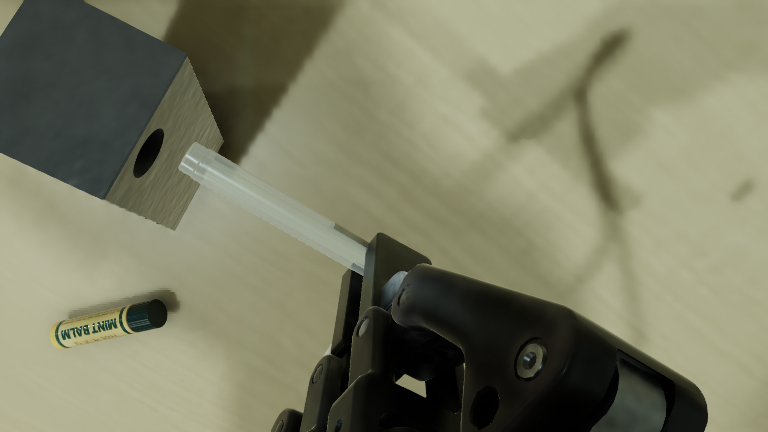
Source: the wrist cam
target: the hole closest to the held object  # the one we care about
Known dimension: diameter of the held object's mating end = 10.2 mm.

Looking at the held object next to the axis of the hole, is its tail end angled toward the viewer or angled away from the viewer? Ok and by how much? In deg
away, 9 degrees
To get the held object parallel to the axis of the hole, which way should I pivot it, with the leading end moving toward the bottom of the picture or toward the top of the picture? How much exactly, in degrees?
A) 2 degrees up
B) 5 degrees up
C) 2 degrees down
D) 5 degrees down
D
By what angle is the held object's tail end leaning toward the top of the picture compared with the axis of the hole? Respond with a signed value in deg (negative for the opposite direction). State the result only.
-5
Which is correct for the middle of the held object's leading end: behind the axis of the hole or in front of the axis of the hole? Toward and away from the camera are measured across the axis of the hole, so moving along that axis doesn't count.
in front
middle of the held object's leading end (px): (186, 155)
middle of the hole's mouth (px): (149, 153)
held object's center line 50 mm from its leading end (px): (332, 239)
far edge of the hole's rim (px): (157, 156)
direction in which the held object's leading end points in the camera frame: [-0.82, -0.50, -0.26]
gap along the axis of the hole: 10.4 mm
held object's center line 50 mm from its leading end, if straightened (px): (340, 229)
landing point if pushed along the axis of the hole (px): (153, 139)
